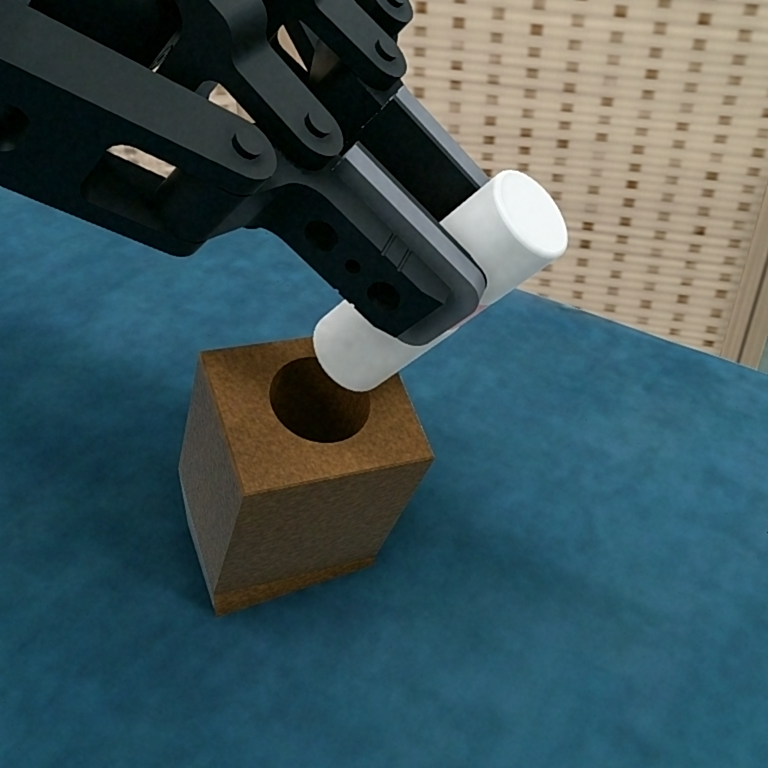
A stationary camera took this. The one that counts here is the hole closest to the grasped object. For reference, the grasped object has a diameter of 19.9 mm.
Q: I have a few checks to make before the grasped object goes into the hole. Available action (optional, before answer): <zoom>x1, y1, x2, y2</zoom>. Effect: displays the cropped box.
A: <zoom>230, 200, 680, 650</zoom>
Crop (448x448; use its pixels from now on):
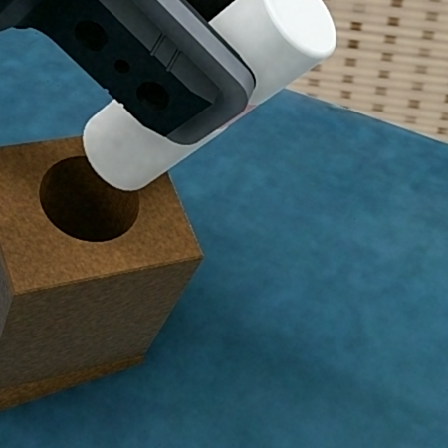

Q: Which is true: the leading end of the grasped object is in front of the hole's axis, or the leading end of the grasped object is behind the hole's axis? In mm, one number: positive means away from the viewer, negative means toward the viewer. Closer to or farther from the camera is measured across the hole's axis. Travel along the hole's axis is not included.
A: 11

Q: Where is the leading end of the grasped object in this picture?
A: (116, 153)

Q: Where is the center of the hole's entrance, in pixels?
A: (90, 197)

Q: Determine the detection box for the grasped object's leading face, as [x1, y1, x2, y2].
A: [80, 116, 150, 192]

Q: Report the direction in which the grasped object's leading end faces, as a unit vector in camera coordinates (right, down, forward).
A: [-0.62, 0.43, 0.66]

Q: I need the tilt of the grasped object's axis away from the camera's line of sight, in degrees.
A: 48

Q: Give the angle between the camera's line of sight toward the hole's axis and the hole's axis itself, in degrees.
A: 36

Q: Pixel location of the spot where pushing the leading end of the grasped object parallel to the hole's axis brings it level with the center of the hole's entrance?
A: (112, 164)

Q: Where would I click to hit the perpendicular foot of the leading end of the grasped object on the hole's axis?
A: (94, 187)

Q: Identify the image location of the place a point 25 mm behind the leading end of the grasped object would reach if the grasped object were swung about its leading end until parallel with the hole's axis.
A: (143, 84)

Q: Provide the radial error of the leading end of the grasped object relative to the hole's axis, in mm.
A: 12
